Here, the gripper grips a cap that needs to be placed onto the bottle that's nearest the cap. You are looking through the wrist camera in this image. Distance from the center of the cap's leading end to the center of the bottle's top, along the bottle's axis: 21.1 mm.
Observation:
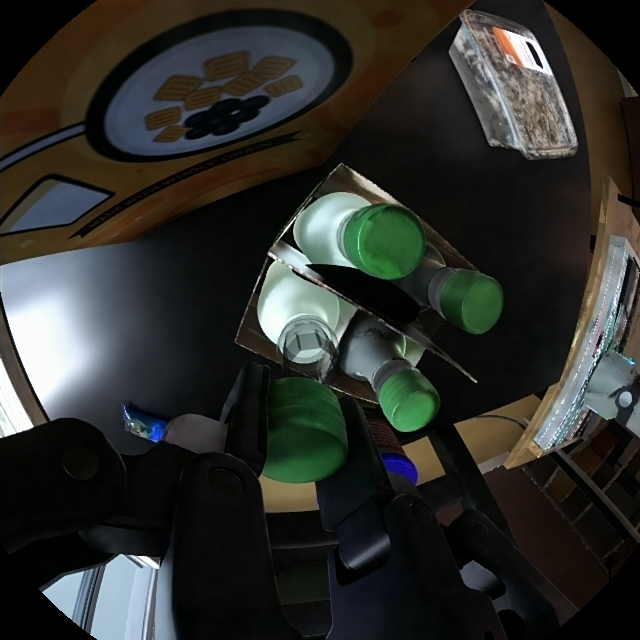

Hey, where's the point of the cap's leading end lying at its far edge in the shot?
(301, 438)
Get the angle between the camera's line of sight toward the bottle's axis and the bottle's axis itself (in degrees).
31.7°
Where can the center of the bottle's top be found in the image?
(312, 370)
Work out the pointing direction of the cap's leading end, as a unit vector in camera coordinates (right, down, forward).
[-0.11, -0.41, 0.90]
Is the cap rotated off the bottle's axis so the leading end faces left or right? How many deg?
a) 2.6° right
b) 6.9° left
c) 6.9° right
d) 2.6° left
a
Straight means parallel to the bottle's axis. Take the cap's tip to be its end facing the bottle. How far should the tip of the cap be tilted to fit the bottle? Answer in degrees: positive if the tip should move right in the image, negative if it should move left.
-2.6°
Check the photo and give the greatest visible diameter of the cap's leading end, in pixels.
89 px
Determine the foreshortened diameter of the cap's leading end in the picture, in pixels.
64 px
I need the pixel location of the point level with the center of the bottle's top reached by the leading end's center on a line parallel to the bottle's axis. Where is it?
(290, 372)
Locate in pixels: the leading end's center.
(295, 410)
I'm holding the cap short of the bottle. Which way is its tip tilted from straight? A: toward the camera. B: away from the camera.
A
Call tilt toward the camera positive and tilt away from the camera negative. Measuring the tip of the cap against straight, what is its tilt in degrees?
+4.0°
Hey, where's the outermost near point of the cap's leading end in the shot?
(287, 374)
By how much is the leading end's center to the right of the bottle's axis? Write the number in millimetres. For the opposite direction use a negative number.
-7.8
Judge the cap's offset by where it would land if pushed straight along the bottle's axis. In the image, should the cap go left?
No
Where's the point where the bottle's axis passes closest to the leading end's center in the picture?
(322, 407)
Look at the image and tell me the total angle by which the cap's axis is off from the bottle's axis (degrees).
4.7°
